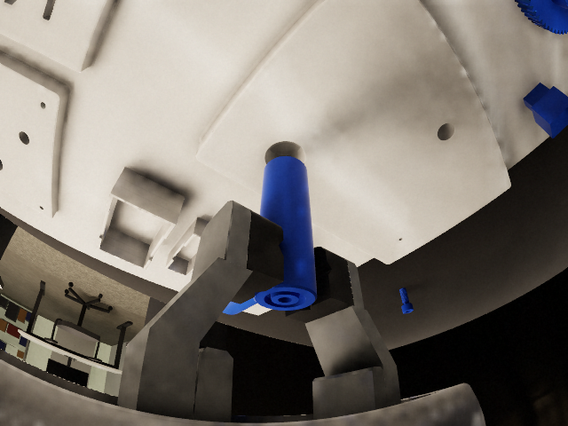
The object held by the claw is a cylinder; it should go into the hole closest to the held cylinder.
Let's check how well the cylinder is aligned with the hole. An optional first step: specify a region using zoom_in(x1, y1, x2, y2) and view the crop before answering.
zoom_in(210, 70, 480, 340)
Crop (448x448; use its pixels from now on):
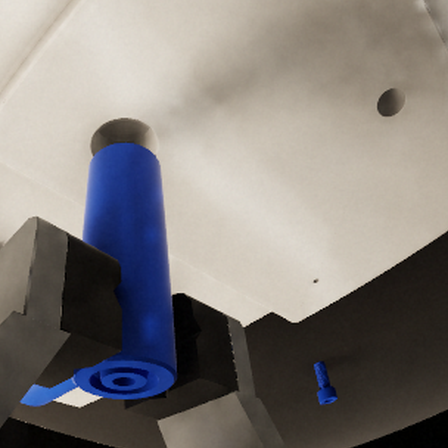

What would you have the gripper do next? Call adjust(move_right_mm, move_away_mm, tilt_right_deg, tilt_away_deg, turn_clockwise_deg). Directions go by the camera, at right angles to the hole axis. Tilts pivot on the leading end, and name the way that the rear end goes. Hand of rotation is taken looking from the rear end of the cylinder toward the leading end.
adjust(0.2, 3.5, 2, 0, 0)
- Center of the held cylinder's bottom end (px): [124, 170]
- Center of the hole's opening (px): [124, 146]
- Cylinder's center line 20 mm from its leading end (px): [124, 237]
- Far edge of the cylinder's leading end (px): [126, 197]
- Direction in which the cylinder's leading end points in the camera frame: [0.01, -0.74, 0.67]
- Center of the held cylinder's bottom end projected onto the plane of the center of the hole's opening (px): [123, 135]
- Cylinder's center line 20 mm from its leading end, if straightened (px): [128, 237]
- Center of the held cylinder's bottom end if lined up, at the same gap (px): [126, 182]
